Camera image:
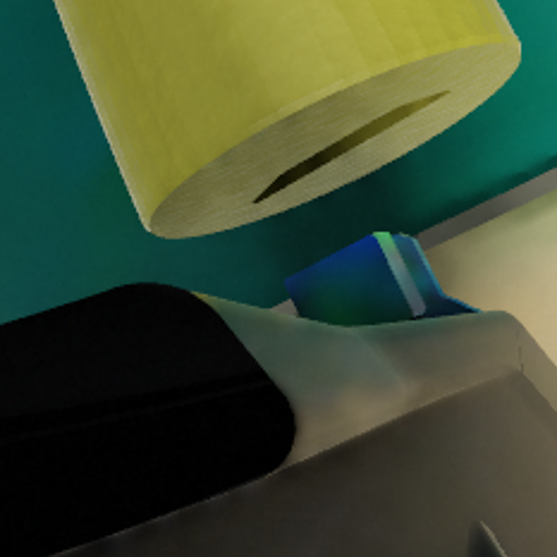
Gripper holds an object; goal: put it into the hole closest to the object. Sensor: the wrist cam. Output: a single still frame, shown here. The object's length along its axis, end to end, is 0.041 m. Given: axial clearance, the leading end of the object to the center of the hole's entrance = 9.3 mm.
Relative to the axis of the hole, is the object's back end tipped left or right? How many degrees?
0°
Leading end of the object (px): (337, 254)
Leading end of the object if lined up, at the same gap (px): (384, 241)
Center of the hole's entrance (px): (338, 148)
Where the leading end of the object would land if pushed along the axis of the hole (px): (289, 153)
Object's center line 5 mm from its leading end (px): (364, 310)
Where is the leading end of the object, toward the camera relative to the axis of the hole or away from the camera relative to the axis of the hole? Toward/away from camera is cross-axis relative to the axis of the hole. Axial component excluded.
Toward
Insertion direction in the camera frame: [-0.44, -0.86, 0.24]
